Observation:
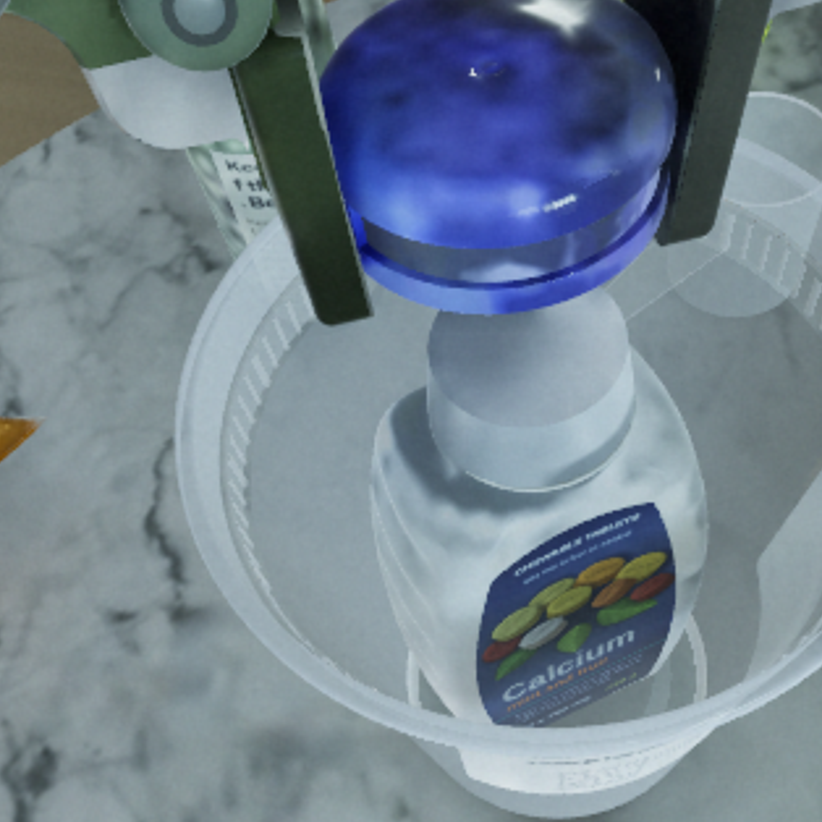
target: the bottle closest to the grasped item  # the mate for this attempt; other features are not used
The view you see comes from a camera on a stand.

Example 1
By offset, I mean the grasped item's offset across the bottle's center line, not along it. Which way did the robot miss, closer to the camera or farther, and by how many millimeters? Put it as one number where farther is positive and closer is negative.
-1.5 mm
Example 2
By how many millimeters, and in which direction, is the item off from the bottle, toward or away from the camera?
1.5 mm toward the camera
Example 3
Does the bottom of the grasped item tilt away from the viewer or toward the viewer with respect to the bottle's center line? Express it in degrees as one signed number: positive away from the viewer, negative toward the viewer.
-4
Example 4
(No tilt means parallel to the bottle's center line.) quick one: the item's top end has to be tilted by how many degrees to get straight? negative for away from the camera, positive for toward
+4°
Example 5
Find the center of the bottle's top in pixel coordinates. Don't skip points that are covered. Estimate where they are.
(526, 342)
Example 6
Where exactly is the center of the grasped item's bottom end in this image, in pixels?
(499, 191)
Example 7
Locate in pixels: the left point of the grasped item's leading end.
(335, 206)
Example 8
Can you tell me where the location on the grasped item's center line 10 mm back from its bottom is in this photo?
(494, 114)
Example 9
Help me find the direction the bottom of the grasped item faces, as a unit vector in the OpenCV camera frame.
[0.08, 0.44, 0.89]
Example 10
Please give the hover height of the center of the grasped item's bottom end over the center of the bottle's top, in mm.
30.0 mm
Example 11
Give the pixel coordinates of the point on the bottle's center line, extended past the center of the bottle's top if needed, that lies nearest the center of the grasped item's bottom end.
(517, 180)
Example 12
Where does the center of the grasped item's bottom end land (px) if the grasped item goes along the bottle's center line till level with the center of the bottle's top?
(512, 351)
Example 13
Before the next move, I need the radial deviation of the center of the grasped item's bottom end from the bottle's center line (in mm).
2.8 mm
